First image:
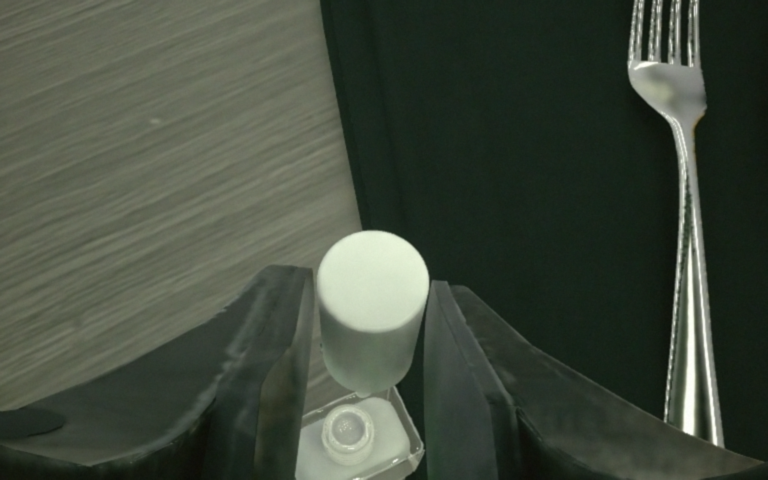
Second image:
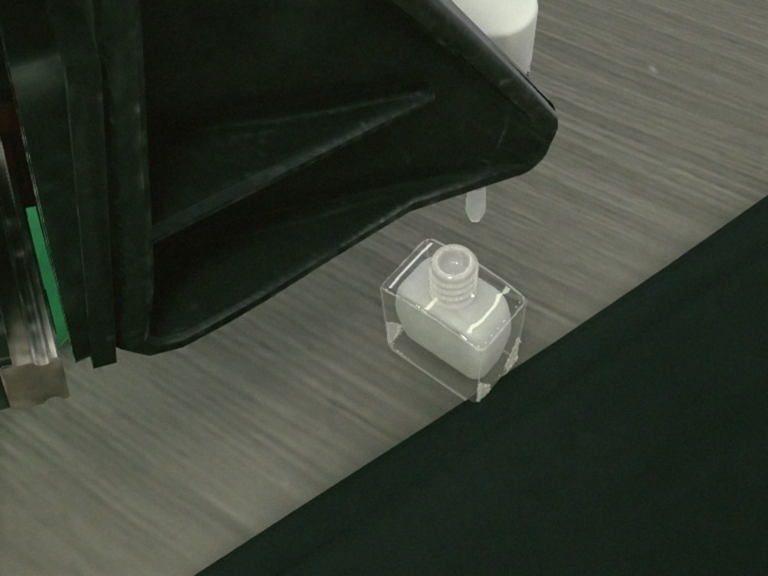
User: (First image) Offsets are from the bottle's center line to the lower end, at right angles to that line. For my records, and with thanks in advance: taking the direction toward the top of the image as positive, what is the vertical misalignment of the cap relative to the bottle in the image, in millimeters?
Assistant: +3 mm

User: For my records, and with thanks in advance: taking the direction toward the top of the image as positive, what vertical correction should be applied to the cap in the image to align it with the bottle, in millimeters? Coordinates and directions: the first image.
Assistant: -3 mm

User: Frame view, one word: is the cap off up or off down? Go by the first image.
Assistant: up

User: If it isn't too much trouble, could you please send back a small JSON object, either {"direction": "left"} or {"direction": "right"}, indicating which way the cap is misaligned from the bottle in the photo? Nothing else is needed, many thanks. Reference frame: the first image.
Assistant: {"direction": "right"}

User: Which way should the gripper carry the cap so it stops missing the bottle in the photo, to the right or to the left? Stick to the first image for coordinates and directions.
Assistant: It should carry it to the left.

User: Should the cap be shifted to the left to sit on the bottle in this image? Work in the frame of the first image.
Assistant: Yes
